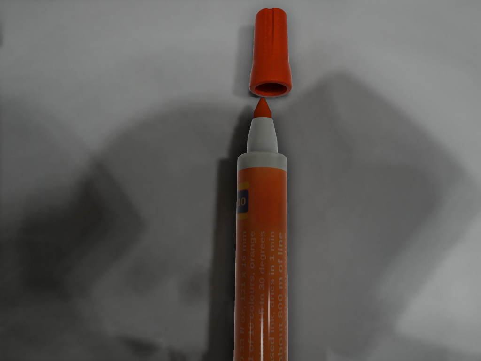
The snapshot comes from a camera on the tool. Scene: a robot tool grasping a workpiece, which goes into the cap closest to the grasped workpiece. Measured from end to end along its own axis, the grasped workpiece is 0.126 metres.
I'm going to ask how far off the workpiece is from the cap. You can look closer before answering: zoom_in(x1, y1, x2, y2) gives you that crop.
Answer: zoom_in(210, 50, 330, 170)
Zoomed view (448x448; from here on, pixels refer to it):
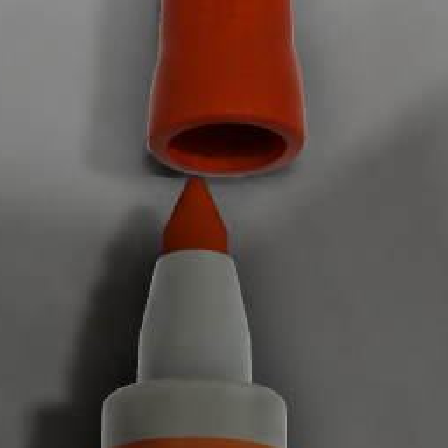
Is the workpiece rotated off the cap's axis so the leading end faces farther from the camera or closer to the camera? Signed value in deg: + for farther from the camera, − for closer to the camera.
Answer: 3.5
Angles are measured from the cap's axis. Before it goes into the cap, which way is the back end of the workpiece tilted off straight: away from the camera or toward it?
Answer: The back end is tilted 3.5° toward the camera.
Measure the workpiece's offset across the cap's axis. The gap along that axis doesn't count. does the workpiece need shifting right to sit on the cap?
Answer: yes
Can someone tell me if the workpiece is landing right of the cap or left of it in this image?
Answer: It's landing left of it.
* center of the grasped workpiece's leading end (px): [195, 177]
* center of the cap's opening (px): [226, 148]
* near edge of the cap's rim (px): [227, 123]
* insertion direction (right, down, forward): [0.02, -0.99, 0.16]
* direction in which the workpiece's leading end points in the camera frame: [0.02, -0.98, 0.22]
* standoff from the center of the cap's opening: 3 mm
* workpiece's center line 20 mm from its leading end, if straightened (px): [194, 387]
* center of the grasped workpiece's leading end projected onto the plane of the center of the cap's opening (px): [196, 148]
